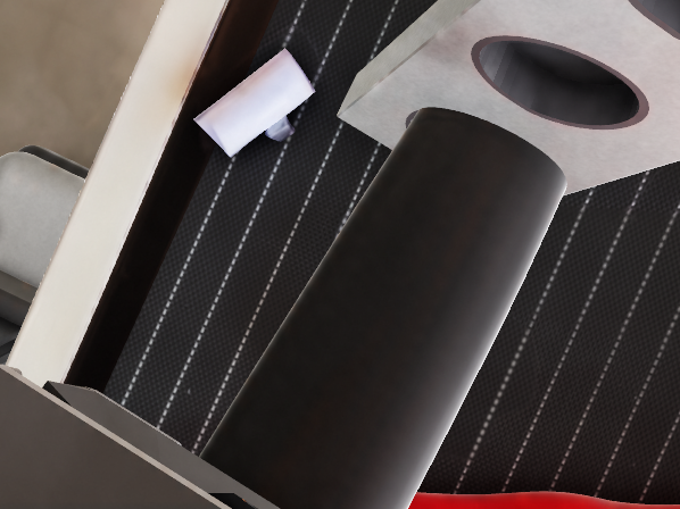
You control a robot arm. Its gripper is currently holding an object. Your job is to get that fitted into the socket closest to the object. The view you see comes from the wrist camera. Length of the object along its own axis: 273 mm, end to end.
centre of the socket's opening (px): x=555, y=84
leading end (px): x=490, y=149
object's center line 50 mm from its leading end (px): x=404, y=305
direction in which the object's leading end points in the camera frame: [0.52, -0.79, 0.33]
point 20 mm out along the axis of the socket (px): x=534, y=142
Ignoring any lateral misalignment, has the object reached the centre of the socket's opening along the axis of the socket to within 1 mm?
no
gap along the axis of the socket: 25.5 mm
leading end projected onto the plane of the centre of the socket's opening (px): x=518, y=76
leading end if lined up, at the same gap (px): x=528, y=159
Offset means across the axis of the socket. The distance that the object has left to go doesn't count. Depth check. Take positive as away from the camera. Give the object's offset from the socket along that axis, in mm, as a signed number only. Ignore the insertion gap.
+1.4
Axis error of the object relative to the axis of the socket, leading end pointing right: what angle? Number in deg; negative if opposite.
7
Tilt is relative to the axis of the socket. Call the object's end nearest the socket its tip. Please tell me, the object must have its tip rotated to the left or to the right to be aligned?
To the left.
